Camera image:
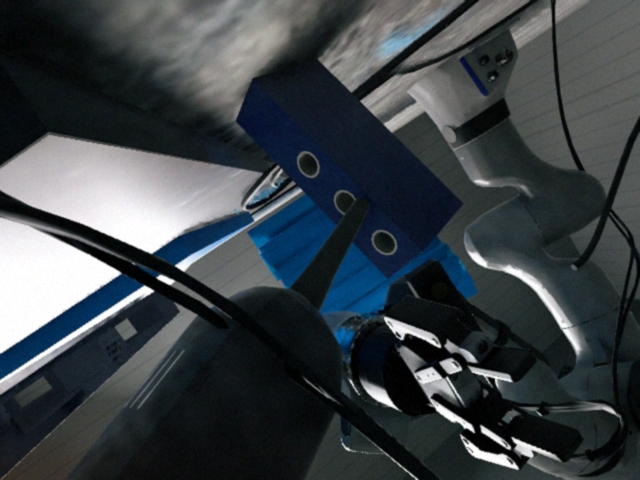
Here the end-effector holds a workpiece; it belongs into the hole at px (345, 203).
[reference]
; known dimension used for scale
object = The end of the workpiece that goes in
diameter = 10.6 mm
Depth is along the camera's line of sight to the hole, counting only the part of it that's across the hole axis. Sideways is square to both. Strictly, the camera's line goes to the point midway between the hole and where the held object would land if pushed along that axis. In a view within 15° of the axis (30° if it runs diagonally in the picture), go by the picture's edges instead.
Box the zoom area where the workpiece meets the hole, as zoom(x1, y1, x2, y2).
zoom(300, 170, 430, 300)
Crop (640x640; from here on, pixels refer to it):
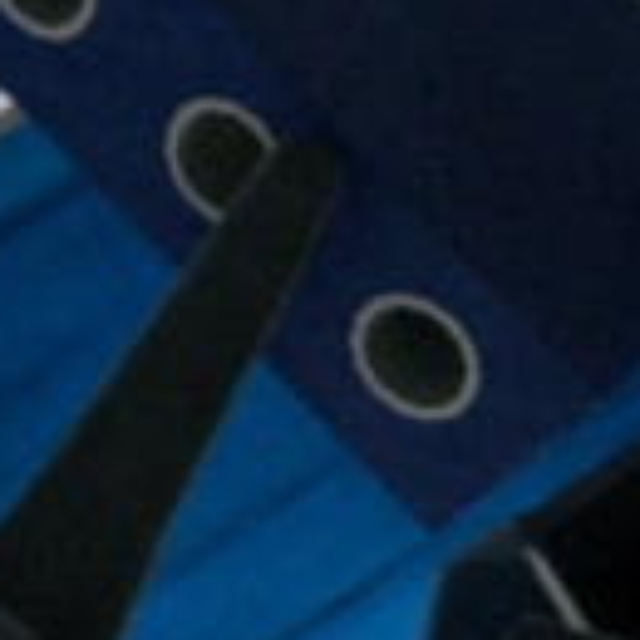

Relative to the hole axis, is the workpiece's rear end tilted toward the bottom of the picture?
yes

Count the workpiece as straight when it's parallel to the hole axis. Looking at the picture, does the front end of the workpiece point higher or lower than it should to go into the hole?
higher

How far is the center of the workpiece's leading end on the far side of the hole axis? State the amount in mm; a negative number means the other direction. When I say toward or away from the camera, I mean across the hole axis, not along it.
-11

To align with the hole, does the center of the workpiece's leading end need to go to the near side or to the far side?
far side
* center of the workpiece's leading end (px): (305, 169)
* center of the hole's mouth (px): (224, 163)
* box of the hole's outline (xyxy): [176, 110, 273, 215]
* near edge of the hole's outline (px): (259, 135)
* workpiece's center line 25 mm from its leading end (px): (195, 351)
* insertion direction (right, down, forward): [0.58, -0.46, 0.67]
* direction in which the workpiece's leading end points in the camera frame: [0.43, -0.66, 0.61]
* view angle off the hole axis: 41.9°
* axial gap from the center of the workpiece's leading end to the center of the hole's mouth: 4 mm
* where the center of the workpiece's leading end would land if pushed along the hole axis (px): (324, 154)
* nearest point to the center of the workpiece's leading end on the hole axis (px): (204, 178)
